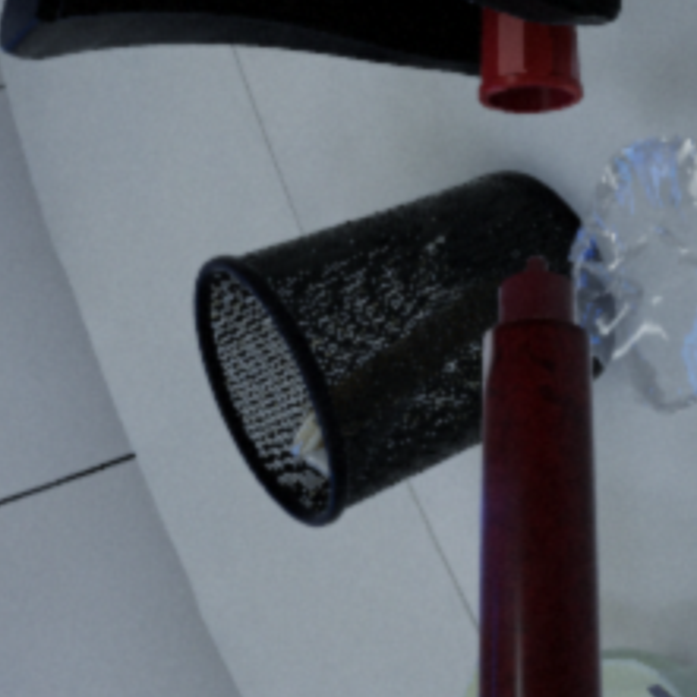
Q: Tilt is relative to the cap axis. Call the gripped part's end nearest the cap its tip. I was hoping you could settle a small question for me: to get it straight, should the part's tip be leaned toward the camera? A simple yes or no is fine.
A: Yes
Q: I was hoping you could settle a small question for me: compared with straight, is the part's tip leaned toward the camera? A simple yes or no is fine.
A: No
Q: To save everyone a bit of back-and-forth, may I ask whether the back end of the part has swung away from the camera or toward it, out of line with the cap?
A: Toward
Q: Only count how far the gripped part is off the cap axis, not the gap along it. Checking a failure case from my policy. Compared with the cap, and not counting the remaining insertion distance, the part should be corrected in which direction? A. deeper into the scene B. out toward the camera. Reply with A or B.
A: B
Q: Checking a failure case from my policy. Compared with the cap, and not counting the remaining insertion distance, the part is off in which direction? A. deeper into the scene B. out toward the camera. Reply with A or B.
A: A
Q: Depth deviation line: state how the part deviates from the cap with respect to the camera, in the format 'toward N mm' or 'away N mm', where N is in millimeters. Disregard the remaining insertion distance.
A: away 9.8 mm
